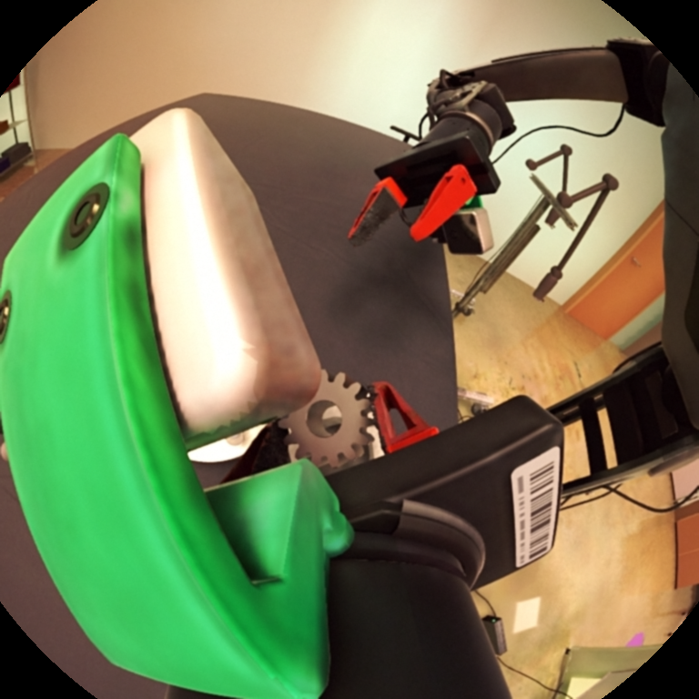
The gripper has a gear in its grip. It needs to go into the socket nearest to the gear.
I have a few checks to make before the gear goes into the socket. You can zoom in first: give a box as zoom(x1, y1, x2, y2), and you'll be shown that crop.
zoom(230, 340, 440, 550)
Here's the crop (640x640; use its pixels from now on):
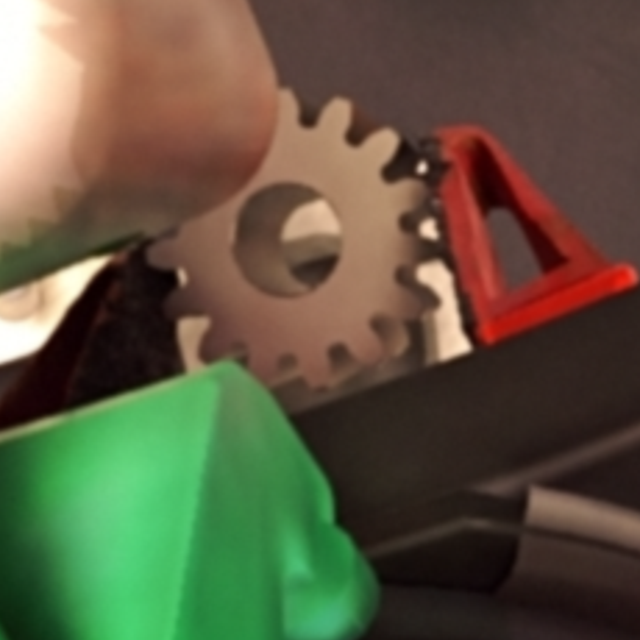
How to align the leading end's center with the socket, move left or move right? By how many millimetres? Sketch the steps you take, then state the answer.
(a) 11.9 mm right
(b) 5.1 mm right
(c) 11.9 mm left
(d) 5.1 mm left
Leading end at [326, 244], socket at [321, 348]
Gap along the axis ≈ 43.0 mm
Pushed straight in, it lands at [377, 273]
Its miss has a component of 55.9 px right
Scale that way ≈ 4.7 px/mm
Offset = 55.9 / 4.7 = 11.9 mm
Final answer: c
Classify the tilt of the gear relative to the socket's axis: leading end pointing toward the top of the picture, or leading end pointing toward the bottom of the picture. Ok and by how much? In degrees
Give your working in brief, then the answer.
Leading end at [326, 244]
20 mm back along its center line: [295, 240]
If it were straight, that would be at [292, 225]
The difference has a component of 15.5 px toward the bottom of the picture
At about 6.9 px/mm, that's 15.5 / 6.9 = 2.2 mm
Its tail end leans asin(2.2 / 20) = 6° that way, so its leading end points toward the top of the picture
Final answer: 6 degrees up
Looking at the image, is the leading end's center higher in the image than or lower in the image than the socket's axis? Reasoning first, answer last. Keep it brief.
Leading end at [326, 244], socket at [321, 348]
Gap along the axis ≈ 43.0 mm
Pushed straight in, it lands at [377, 273]
Its miss has a component of 75.1 px toward the top of the picture
Scale that way ≈ 4.73 px/mm
Offset = 75.1 / 4.73 = 15.9 mm
Final answer: higher
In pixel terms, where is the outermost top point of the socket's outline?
[322, 245]
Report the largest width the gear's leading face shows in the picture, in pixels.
255
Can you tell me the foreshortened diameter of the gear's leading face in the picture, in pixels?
249
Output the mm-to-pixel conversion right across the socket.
4.7
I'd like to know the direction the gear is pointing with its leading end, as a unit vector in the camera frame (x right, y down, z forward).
[0.18, 0.26, 0.95]
